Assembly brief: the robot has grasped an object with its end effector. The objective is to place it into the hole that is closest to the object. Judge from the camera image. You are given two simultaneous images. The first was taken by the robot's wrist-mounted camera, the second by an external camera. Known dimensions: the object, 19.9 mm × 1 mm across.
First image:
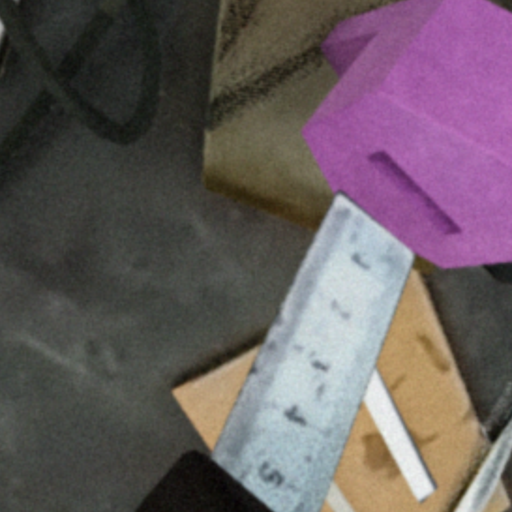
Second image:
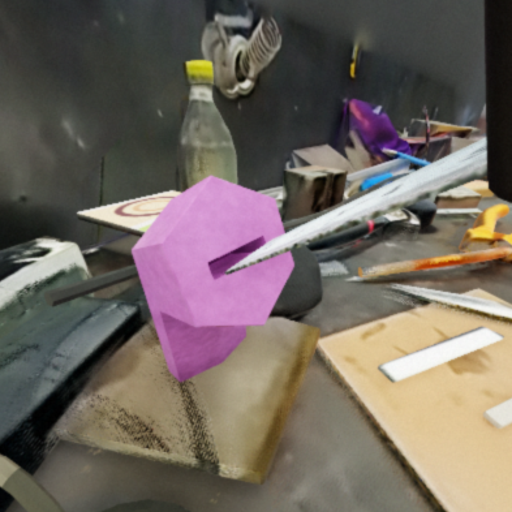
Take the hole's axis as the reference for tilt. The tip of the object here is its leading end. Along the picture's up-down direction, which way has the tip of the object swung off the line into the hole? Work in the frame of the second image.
Downward
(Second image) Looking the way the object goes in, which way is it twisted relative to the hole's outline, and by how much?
Counterclockwise, 6°
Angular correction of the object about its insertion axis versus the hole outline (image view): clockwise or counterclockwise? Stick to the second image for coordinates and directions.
clockwise
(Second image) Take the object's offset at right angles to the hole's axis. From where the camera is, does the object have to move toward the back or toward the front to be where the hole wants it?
back
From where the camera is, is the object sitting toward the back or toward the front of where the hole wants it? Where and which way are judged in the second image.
front
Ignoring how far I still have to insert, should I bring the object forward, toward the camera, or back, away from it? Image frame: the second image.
I should bring it back.
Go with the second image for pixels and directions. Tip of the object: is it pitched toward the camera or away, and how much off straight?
Away, 4°
